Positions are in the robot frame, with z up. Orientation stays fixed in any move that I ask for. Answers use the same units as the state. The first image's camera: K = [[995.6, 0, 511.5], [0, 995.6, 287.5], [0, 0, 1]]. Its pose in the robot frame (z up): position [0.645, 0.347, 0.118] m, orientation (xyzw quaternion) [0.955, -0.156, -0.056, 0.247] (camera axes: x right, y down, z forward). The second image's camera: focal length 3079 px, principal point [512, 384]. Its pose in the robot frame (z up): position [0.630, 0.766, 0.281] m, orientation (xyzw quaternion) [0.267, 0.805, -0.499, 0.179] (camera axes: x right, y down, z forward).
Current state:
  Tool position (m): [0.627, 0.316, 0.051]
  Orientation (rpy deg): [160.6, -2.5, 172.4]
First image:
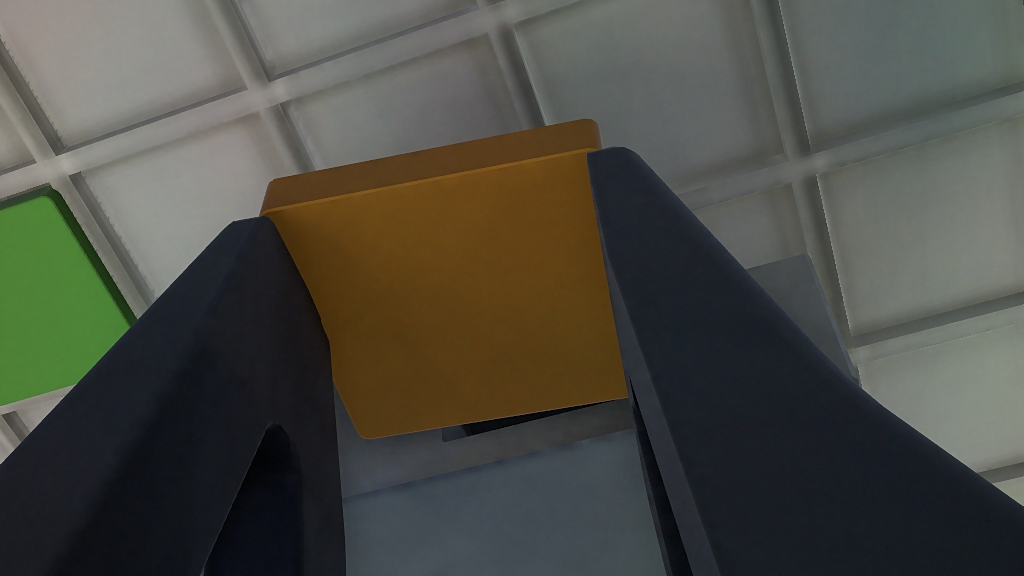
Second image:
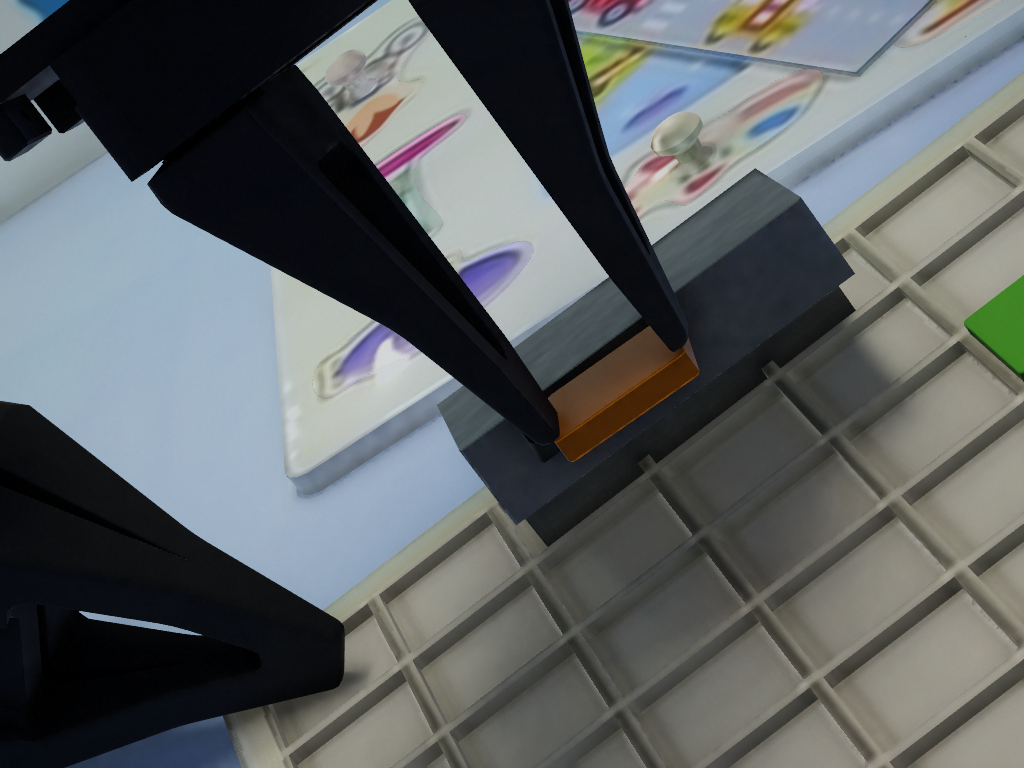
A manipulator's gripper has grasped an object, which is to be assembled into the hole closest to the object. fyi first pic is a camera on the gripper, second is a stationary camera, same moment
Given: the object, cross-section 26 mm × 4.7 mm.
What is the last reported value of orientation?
[160.6, -2.5, 172.4]

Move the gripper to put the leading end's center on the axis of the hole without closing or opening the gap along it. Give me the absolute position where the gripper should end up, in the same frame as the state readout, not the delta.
[0.633, 0.317, 0.047]

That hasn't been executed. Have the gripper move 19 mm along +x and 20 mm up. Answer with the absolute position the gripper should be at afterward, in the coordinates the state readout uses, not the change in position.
[0.646, 0.316, 0.071]
